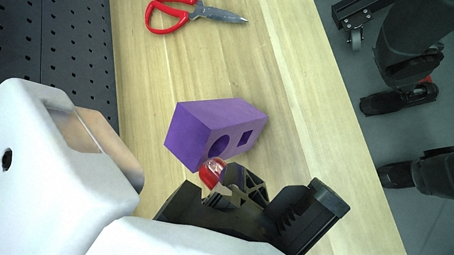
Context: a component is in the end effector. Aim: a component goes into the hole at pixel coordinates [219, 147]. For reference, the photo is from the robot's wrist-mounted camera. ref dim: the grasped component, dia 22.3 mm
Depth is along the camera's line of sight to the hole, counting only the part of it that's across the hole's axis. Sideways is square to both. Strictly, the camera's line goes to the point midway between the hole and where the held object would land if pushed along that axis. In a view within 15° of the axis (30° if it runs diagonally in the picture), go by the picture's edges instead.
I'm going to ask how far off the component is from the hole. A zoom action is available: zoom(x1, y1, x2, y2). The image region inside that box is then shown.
zoom(150, 100, 250, 200)
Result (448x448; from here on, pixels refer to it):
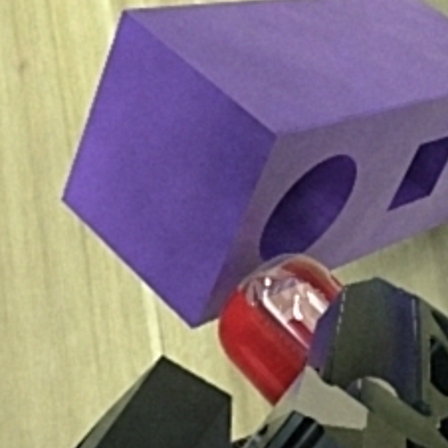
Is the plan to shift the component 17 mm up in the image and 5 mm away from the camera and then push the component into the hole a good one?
No. Swing the component's rear end 3 deg up in the image, pivoting on its leading end. Then make that move, and push it straight in.
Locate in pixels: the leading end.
[255, 289]
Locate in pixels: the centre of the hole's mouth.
[309, 210]
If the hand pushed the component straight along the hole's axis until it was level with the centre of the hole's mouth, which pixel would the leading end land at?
[238, 274]
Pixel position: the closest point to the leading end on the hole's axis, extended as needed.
[326, 224]
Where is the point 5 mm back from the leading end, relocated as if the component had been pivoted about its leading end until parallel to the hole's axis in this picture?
[275, 308]
